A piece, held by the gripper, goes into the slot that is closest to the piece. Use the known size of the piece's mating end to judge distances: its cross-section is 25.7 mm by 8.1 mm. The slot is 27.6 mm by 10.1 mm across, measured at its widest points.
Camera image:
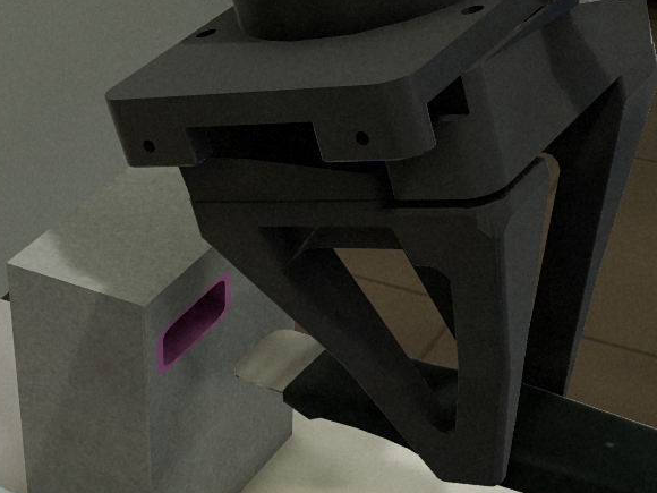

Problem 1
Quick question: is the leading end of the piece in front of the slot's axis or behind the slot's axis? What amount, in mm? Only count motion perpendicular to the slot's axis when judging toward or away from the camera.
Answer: 0.8 mm behind
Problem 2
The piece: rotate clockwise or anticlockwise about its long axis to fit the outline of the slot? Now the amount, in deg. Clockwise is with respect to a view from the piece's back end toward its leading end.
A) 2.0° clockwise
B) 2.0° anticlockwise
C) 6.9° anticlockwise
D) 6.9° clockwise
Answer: A
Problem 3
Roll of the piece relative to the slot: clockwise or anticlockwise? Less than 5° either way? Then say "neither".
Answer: neither
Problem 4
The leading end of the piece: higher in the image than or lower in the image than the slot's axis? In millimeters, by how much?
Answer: 1.9 mm lower
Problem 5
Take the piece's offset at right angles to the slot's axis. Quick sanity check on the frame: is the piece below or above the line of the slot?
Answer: Below
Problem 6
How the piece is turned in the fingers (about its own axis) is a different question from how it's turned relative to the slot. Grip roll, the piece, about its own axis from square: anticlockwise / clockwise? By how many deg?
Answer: 0.5° anticlockwise
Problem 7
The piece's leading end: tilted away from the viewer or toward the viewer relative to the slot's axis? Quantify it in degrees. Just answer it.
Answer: 5.8° away
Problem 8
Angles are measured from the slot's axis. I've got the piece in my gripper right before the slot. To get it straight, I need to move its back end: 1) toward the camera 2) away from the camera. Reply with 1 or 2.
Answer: 2
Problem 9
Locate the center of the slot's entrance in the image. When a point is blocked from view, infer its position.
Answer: (194, 322)
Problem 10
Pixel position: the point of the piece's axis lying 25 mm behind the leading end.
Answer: (346, 380)
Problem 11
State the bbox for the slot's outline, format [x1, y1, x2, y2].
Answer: [162, 275, 225, 370]
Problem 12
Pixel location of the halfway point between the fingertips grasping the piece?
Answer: (502, 446)
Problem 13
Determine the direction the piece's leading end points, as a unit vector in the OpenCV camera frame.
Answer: [-0.80, -0.28, 0.53]
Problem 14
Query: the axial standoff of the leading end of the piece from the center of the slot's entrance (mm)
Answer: 15.3
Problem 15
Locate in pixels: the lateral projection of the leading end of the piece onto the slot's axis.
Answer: (253, 340)
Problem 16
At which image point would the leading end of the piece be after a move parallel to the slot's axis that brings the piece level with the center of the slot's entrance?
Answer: (193, 330)
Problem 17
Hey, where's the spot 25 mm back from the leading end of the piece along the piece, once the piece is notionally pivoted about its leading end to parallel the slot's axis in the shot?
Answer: (350, 380)
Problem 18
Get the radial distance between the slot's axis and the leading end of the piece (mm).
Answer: 2.1
